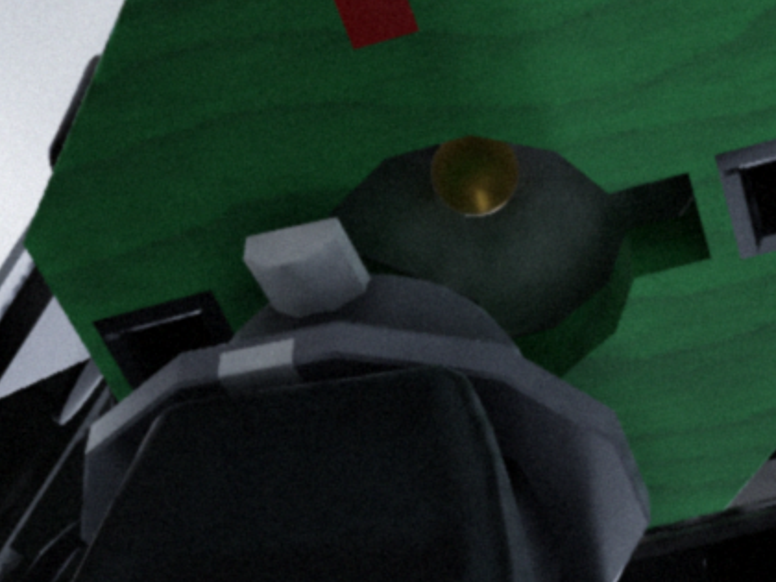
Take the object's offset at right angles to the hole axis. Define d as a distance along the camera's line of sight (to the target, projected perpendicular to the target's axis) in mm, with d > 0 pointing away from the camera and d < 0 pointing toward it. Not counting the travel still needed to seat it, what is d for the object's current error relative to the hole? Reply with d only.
5

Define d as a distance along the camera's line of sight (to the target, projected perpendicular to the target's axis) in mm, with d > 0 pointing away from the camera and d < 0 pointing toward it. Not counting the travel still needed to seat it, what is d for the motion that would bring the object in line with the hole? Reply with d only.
-5

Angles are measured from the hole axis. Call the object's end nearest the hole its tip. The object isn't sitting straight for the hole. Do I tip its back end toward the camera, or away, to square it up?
Toward

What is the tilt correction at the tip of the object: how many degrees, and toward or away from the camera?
12° away from the camera

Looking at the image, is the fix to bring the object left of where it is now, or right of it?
The fix is to bring it right.

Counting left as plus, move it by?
-8 mm

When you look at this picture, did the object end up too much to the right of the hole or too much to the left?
left
